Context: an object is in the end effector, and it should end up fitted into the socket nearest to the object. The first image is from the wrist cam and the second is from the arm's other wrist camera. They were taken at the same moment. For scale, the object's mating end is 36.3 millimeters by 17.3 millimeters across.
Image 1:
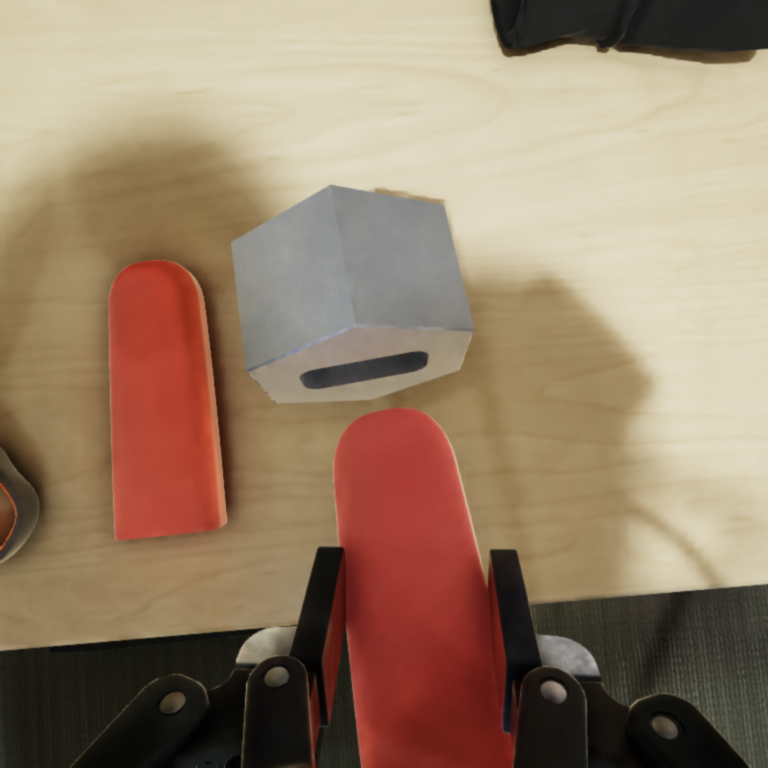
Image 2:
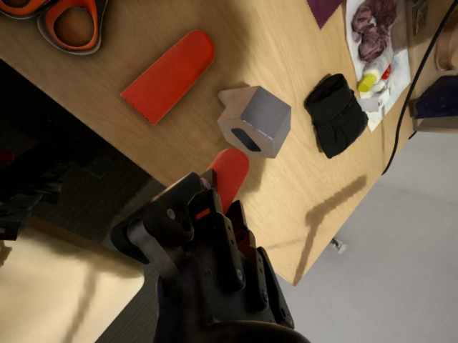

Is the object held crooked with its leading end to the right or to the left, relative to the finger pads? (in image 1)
left
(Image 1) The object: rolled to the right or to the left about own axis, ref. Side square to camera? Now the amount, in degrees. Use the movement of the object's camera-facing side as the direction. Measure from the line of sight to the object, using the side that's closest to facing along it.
9° left
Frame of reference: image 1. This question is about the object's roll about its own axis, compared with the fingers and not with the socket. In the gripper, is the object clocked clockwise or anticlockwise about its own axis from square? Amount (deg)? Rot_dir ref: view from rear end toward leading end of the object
7° anticlockwise
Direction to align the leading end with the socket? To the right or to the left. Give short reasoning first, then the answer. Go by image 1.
Leading end at (385, 412), socket at (365, 371)
Gap along the axis ≈ 13.3 mm
Pushed straight in, it lands at (378, 372)
Its miss has a component of 12.6 px to the right
Scale that way ≈ 3.23 px/mm
Offset = 12.6 / 3.23 = 3.9 mm
Answer: left
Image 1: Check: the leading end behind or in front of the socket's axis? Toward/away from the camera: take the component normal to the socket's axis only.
behind
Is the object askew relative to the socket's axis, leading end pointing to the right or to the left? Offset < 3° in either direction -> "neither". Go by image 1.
neither
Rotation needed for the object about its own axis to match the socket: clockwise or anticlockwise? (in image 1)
clockwise
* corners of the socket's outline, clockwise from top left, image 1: (295, 372), (429, 348), (426, 369), (307, 391)
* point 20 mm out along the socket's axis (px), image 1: (376, 434)
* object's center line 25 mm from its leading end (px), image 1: (399, 494)
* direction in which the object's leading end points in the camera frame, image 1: [-0.16, -0.95, 0.25]
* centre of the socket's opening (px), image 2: (246, 140)
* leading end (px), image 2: (240, 152)
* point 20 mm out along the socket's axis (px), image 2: (237, 155)
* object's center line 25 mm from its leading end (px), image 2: (228, 171)
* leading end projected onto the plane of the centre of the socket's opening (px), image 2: (246, 142)
